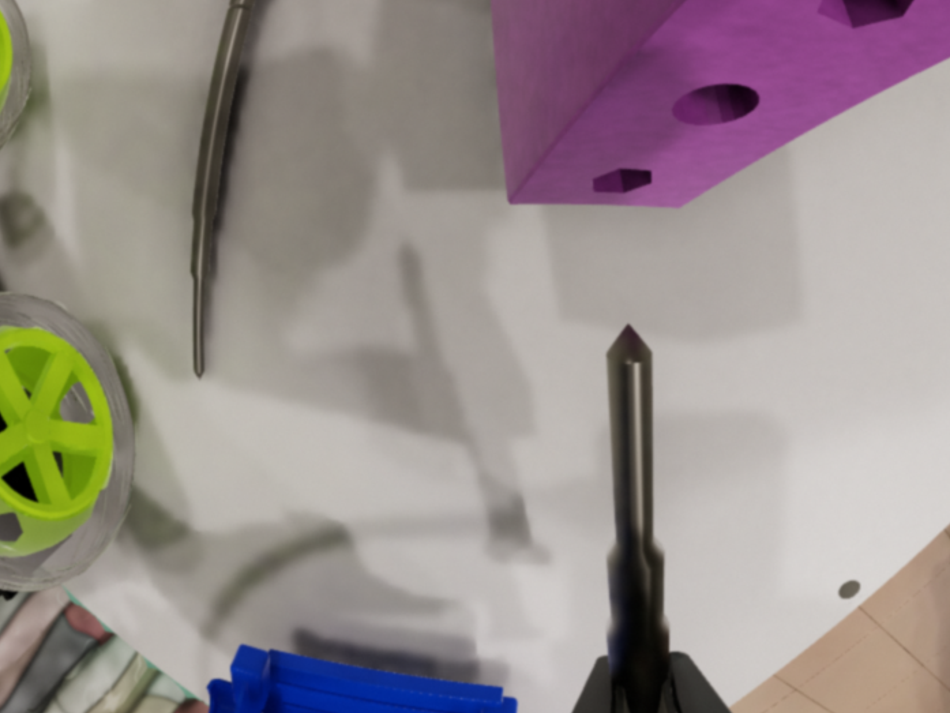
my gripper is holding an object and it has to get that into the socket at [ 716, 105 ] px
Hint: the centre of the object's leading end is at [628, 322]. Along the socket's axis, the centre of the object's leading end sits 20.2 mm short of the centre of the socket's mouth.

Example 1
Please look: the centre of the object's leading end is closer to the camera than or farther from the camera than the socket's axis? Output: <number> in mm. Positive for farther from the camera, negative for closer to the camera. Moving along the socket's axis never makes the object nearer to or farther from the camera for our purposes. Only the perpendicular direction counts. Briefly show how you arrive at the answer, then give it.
Leading end at [628, 322], socket at [716, 105]
Gap along the axis ≈ 20.2 mm
Pushed straight in, it lands at [599, 130]
Its miss has a component of 5.8 px farther from the camera
Scale that way ≈ 4.48 px/mm
Offset = 5.8 / 4.48 = 1.3 mm
So: 1.3

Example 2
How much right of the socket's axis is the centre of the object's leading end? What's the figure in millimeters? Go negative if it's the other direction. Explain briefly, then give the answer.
Leading end at [628, 322], socket at [716, 105]
Gap along the axis ≈ 20.2 mm
Pushed straight in, it lands at [599, 130]
Its miss has a component of 119.7 px left
Scale that way ≈ 10.16 px/mm
Offset = 119.7 / 10.16 = 11.8 mm
So: -11.8

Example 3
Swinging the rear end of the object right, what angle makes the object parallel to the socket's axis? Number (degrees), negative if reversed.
9

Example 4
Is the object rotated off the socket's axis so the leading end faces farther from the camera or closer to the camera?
closer
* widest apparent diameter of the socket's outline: 88 px
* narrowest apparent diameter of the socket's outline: 39 px
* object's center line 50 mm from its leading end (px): [638, 651]
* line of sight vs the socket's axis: 62°
